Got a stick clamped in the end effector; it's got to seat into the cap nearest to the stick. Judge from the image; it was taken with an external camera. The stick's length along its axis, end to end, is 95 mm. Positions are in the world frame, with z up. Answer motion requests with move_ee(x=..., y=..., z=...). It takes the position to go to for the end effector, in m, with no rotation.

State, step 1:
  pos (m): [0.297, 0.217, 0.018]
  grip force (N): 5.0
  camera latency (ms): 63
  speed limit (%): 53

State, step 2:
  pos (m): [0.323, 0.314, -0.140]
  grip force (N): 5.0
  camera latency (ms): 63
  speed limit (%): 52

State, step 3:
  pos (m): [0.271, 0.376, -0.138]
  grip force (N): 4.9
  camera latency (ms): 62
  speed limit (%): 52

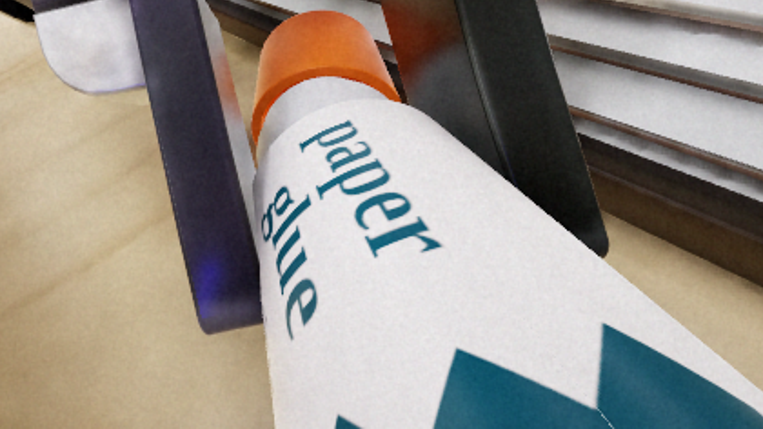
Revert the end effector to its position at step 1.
move_ee(x=0.297, y=0.217, z=0.018)
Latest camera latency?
62 ms
